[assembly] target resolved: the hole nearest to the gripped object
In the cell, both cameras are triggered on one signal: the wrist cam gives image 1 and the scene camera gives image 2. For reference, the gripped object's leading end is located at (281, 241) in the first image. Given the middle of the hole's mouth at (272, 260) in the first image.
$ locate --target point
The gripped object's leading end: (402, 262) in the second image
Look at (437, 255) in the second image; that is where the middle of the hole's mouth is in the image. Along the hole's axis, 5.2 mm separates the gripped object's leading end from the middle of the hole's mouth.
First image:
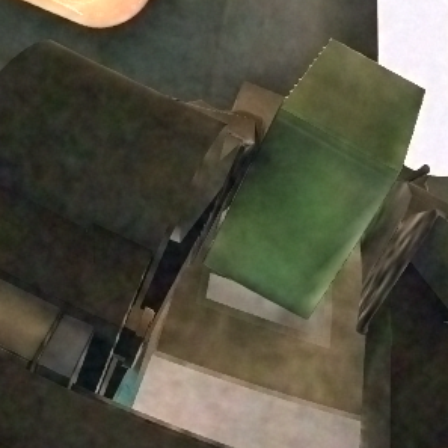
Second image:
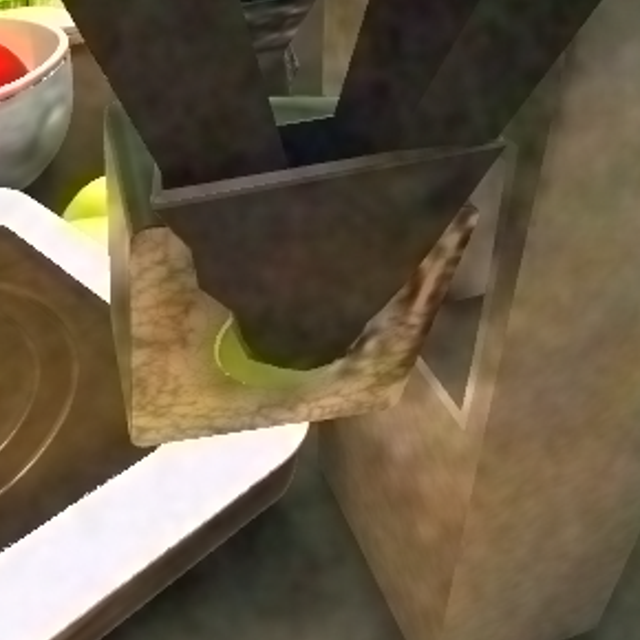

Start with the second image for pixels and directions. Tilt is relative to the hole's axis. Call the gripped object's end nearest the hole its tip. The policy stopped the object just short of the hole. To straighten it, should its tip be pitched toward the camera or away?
Its tip should be pitched toward the camera.

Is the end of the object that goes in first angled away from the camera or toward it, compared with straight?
away

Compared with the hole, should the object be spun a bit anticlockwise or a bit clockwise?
anticlockwise

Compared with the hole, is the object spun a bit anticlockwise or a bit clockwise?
clockwise

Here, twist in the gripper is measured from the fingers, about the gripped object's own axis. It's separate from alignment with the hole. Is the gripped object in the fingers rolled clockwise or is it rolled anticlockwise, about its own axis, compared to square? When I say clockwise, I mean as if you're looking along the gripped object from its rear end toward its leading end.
clockwise

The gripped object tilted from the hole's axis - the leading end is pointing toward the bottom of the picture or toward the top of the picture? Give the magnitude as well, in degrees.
down, 7°

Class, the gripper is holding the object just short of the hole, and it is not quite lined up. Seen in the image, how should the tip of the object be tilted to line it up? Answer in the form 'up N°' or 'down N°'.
up 7°

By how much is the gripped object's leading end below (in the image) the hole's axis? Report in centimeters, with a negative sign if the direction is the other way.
-0.01
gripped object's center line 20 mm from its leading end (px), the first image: (322, 168)
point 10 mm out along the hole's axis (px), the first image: (289, 223)
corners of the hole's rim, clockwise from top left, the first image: (230, 195), (326, 231), (324, 338), (203, 296)
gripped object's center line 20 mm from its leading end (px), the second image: (258, 274)
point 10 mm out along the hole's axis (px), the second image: (369, 270)
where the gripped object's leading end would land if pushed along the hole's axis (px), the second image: (437, 254)
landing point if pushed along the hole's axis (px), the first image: (272, 261)

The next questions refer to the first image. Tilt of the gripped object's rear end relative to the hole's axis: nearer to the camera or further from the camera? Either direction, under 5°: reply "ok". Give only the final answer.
nearer
